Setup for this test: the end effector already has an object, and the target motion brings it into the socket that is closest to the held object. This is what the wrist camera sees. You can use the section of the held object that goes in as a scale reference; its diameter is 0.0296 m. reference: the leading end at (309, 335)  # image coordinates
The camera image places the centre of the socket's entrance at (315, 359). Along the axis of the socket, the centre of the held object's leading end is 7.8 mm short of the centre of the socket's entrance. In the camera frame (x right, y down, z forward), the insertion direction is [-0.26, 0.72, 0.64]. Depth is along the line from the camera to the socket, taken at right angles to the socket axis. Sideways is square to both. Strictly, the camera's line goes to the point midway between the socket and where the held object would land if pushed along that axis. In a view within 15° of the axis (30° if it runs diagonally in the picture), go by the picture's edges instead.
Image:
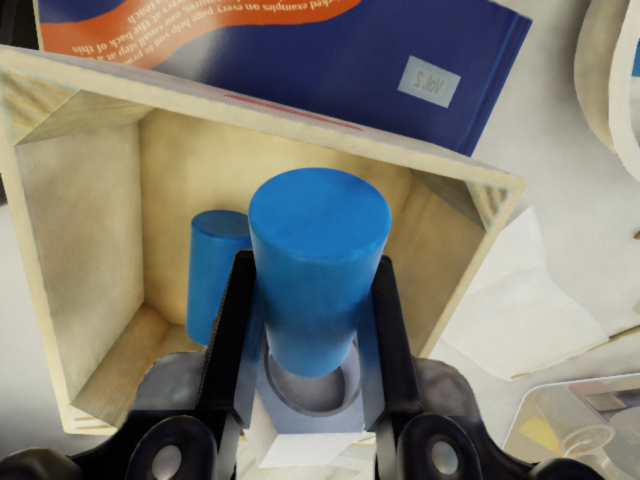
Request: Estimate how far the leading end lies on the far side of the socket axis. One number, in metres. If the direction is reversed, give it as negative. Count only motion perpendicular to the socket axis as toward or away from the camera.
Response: 0.0026
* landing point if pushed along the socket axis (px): (304, 345)
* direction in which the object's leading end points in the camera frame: [-0.06, 0.69, 0.72]
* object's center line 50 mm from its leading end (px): (317, 238)
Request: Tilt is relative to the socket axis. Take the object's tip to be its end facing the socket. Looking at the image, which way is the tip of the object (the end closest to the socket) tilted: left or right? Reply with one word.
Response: right
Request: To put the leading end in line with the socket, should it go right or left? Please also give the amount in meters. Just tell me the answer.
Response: right, 0.0058 m
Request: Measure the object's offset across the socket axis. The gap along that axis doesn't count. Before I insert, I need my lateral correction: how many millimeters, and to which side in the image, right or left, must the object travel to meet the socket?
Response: 5.8 mm, right
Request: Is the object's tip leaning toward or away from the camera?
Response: It's leaning away from the camera.
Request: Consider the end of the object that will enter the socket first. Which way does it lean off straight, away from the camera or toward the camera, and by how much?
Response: Away from the camera, 9°
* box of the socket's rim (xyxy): [268, 318, 360, 412]
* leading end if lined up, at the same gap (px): (321, 349)
